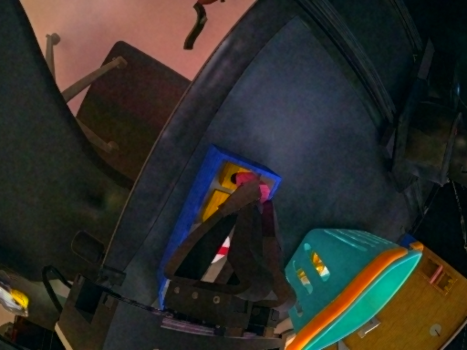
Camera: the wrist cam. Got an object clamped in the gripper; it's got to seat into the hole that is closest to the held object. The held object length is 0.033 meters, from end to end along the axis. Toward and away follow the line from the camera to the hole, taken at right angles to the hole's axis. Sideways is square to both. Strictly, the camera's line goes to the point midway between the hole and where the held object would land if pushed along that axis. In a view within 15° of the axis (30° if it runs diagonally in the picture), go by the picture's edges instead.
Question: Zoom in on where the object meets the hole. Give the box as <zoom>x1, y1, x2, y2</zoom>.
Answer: <zoom>190, 120, 290, 220</zoom>
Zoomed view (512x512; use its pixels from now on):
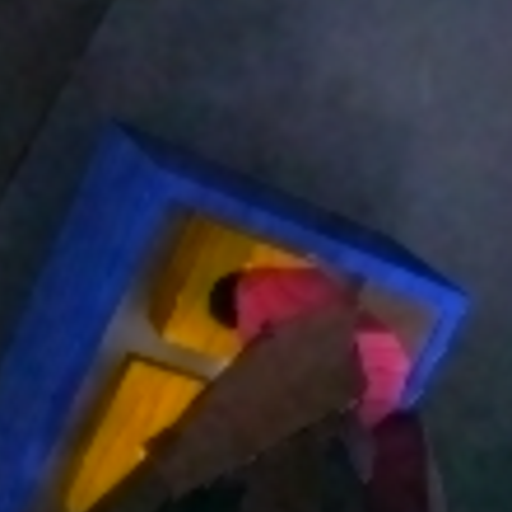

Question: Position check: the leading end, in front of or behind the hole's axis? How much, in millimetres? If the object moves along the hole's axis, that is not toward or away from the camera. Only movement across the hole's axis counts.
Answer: 5.2 mm in front
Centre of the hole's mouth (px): (240, 301)
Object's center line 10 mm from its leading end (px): (283, 314)
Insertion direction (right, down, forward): [-0.33, -0.38, 0.87]
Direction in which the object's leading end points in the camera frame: [-0.40, -0.41, 0.82]
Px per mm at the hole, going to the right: 5.8
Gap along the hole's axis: 8.7 mm
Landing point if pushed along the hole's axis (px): (239, 268)
